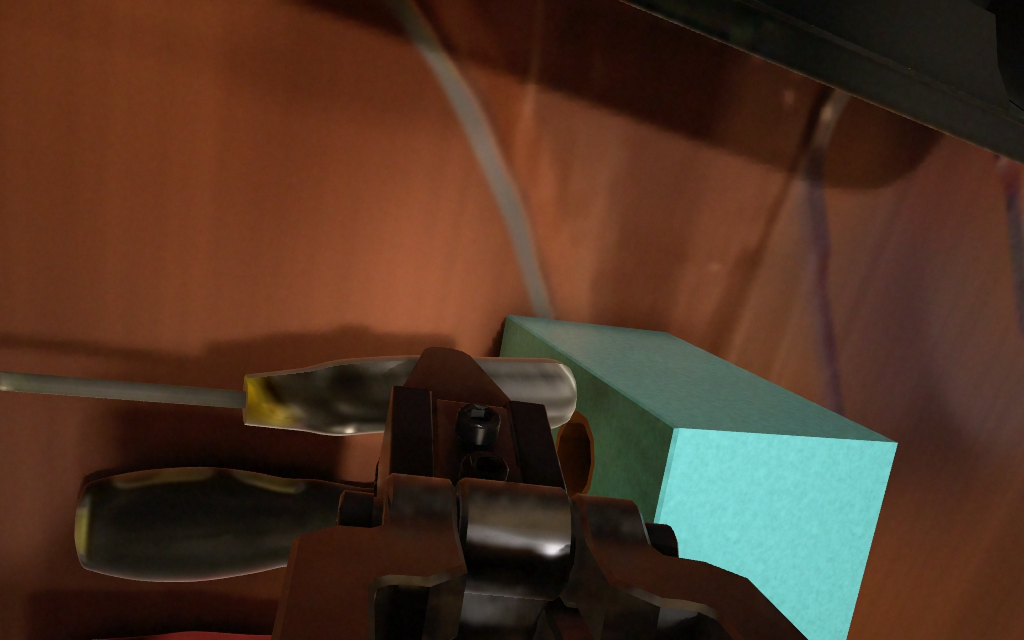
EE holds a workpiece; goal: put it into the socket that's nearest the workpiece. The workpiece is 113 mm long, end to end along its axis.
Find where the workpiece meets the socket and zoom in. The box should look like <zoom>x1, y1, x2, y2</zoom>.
<zoom>340, 220, 720, 600</zoom>
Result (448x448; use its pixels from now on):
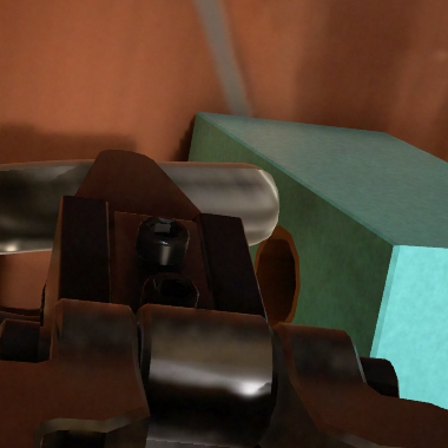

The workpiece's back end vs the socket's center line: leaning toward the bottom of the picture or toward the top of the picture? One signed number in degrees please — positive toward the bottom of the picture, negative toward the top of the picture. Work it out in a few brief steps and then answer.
Leading end at (268, 205)
30 mm back along its center line: (76, 203)
If it were straight, that would be at (75, 190)
The difference has a component of 13.1 px toward the bottom of the picture
At about 7.13 px/mm, that's 13.1 / 7.13 = 1.8 mm
Its back end leans asin(1.8 / 30) = 3° that way, so its leading end points toward the top of the picture
Answer: 3

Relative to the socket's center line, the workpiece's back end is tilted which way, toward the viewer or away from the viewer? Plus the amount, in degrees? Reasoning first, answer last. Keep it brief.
If it were straight, the workpiece would be seen about 65° from end-on
It's seen about 63° from end-on
Its back end leans 65 - 63 = 2° toward the viewer, so its leading end points away from the viewer
Answer: toward, 2 deg

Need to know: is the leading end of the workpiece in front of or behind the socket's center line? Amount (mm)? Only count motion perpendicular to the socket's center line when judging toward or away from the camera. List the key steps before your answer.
Leading end at (268, 205), socket at (274, 281)
Gap along the axis ≈ 7.1 mm
Pushed straight in, it lands at (309, 208)
Its miss has a component of 30.7 px toward the viewer
Scale that way ≈ 2.83 px/mm
Offset = 30.7 / 2.83 = 10.8 mm
Answer: in front, 10.8 mm
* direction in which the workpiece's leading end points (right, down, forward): [0.92, 0.04, 0.39]
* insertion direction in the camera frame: [0.93, 0.10, 0.36]
